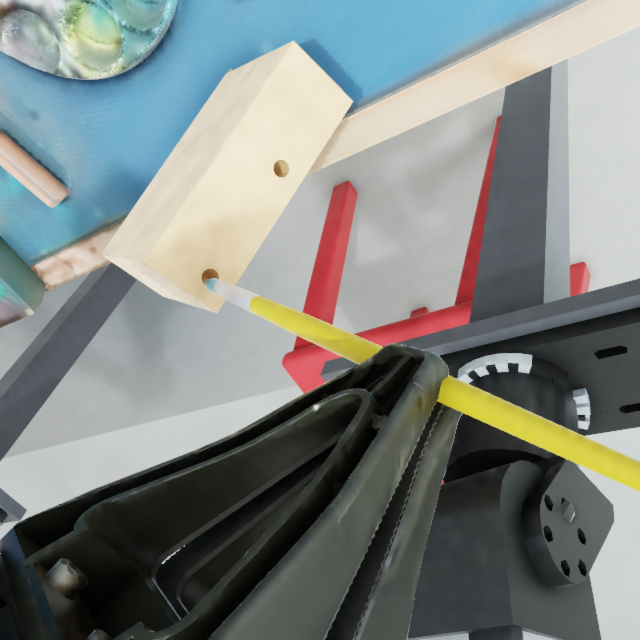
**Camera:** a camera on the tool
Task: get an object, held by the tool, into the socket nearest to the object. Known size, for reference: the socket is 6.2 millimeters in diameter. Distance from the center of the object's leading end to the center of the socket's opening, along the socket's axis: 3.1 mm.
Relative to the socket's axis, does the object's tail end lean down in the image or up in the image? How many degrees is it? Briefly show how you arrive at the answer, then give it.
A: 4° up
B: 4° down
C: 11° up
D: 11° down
Leading end at (207, 282)
50 mm back along its center line: (266, 308)
If it were straight, that would be at (273, 296)
The difference has a component of 13.6 px down in the image
At about 3.71 px/mm, that's 13.6 / 3.71 = 3.7 mm
Its tail end leans asin(3.7 / 50) = 4° that way, so its leading end points up in the image
So: B

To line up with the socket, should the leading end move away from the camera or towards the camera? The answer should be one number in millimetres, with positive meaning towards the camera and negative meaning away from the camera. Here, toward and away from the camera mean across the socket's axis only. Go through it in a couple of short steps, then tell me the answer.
Leading end at (207, 282), socket at (210, 277)
Gap along the axis ≈ 3.1 mm
Pushed straight in, it lands at (204, 281)
Its miss has a component of 5.0 px towards the camera
Scale that way ≈ 2.81 px/mm
Offset = 5.0 / 2.81 = 1.8 mm
So: -1.8

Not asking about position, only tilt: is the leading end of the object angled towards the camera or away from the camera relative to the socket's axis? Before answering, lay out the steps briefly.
Leading end at (207, 282)
50 mm back along its center line: (266, 308)
If it were straight, that would be at (273, 296)
The difference has a component of 4.6 px towards the camera
At about 3.33 px/mm, that's 4.6 / 3.33 = 1.4 mm
Its tail end leans asin(1.4 / 50) = 2° that way, so its leading end points away from the camera
So: away

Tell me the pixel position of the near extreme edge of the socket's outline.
(201, 275)

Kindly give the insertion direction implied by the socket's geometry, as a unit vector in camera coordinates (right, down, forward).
[-0.50, -0.12, 0.86]

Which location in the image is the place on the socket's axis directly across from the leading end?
(213, 278)
